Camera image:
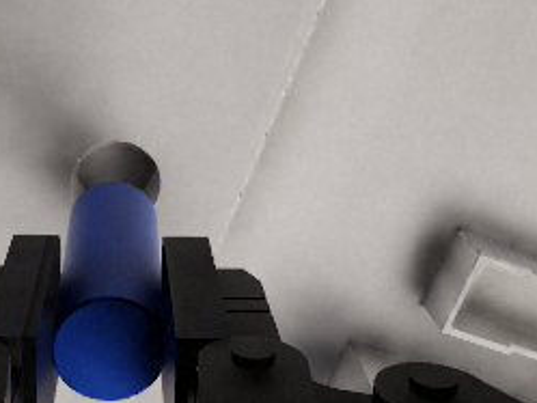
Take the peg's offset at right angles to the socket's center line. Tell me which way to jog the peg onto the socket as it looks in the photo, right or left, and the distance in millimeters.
Right, 1 millimeter
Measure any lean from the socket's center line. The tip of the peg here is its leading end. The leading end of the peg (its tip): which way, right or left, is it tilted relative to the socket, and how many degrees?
Right, 2°
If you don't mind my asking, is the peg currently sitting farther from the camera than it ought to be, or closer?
farther
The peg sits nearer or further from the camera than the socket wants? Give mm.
Further, 4 mm.
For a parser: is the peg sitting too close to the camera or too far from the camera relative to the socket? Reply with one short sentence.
It is too far from the camera.
